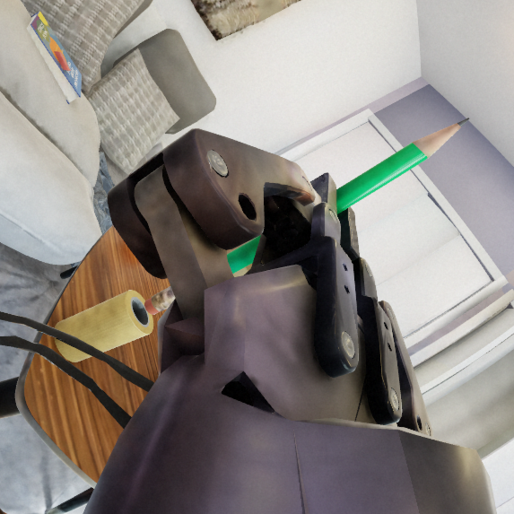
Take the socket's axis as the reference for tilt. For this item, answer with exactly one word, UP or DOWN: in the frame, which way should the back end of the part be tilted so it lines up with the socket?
DOWN

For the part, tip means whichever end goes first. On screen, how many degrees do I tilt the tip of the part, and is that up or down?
3.9°, up

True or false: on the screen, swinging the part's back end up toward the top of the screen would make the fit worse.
True

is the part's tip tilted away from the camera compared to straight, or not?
yes
